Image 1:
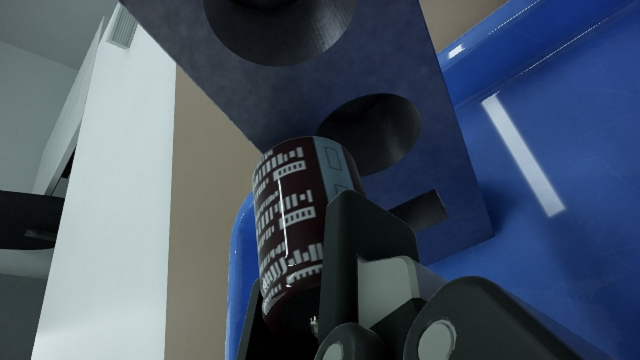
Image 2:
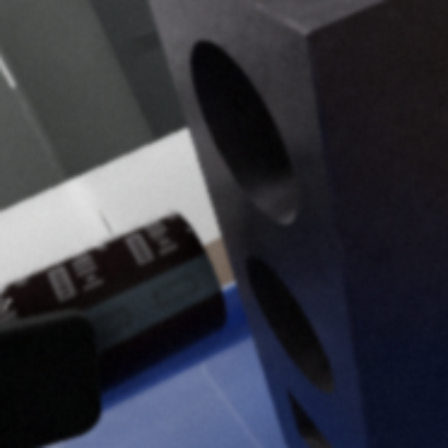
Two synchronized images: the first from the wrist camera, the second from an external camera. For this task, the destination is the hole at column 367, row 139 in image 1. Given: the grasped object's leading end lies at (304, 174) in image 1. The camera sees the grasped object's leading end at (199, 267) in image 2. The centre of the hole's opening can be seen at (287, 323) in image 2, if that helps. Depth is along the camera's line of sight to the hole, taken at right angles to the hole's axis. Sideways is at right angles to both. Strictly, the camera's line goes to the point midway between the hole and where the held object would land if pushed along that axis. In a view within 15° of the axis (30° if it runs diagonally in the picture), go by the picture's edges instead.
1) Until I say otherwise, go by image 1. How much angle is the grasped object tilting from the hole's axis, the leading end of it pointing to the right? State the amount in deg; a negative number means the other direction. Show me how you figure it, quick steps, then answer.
Leading end at (304, 174)
20 mm back along its center line: (314, 228)
If it were straight, that would be at (319, 230)
The difference has a component of 3.0 px to the left
At about 3.85 px/mm, that's 3.0 / 3.85 = 0.8 mm
Its back end leans asin(0.8 / 20) = 2° that way, so its leading end points to the right
=> 2

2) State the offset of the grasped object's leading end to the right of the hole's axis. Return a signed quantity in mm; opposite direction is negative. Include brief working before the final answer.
Leading end at (304, 174), hole at (367, 139)
Gap along the axis ≈ 9.7 mm
Pushed straight in, it lands at (297, 151)
Its miss has a component of 69.8 px to the left
Scale that way ≈ 3.27 px/mm
Offset = 69.8 / 3.27 = 21.3 mm
=> -21.3

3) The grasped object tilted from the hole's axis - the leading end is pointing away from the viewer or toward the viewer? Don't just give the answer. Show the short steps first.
If it were straight, the grasped object would be seen about 49° from end-on
It's seen about 45° from end-on
Its back end leans 49 - 45 = 4° toward the viewer, so its leading end points away from the viewer
=> Away

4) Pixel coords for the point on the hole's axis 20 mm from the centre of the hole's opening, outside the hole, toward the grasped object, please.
(388, 187)

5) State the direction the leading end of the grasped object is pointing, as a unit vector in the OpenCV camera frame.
[-0.16, -0.70, 0.70]

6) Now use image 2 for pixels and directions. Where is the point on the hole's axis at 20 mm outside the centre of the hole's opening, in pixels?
(208, 377)

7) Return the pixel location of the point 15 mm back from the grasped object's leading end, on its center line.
(136, 298)

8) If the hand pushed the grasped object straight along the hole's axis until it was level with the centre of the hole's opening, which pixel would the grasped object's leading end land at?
(235, 246)

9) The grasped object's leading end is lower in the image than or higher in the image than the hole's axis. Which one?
Higher
